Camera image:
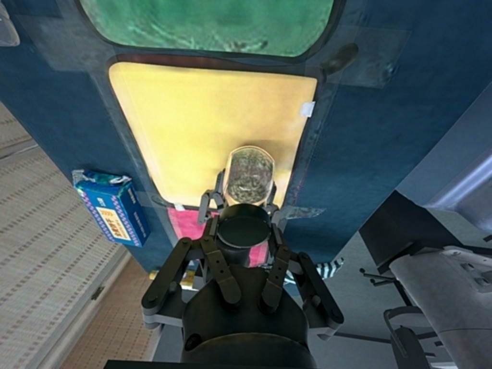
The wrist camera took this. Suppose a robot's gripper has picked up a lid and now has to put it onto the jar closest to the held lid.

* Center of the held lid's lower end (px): (244, 221)
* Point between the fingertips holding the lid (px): (244, 224)
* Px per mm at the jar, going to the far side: 0.5
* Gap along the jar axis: 35 mm
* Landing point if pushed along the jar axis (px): (247, 201)
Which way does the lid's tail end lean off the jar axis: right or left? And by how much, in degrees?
5° right
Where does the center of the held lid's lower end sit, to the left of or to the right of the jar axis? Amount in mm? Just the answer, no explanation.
4 mm right
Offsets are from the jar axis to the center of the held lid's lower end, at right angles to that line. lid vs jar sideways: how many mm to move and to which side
4 mm, left
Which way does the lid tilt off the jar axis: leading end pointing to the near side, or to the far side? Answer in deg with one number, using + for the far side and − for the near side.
+3
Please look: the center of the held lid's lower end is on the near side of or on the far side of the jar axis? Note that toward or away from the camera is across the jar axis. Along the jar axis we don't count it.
Far side
